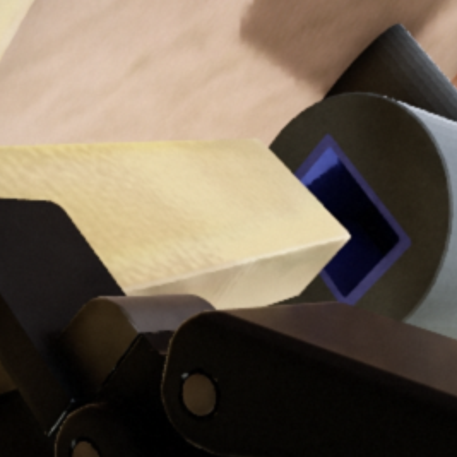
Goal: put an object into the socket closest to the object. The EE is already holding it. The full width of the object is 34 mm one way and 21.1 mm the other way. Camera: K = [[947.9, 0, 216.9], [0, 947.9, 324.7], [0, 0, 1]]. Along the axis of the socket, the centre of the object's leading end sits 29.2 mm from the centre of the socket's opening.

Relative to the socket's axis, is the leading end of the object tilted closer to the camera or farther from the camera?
farther
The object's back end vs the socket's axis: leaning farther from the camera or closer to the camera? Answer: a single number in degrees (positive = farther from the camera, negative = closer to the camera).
-14
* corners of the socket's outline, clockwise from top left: (329, 145), (400, 239), (344, 298), (279, 205)
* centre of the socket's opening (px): (336, 221)
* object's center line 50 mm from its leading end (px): (160, 237)
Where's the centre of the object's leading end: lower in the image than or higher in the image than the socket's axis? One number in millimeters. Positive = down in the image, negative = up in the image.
+2
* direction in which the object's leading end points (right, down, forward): [0.53, -0.18, 0.83]
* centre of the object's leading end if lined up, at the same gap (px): (265, 208)
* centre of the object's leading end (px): (278, 216)
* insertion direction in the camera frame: [0.69, 0.03, 0.72]
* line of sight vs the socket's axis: 38°
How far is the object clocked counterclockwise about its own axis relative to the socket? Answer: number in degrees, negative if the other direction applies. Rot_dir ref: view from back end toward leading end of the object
0
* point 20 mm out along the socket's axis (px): (289, 212)
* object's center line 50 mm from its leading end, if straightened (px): (120, 188)
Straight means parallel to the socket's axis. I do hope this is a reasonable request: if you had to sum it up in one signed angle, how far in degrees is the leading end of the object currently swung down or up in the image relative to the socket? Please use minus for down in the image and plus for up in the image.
+9°
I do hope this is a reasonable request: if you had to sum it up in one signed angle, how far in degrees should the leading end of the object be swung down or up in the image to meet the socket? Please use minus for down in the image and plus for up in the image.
-9°
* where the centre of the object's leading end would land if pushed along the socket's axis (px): (349, 229)
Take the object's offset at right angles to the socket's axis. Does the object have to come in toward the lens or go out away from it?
out
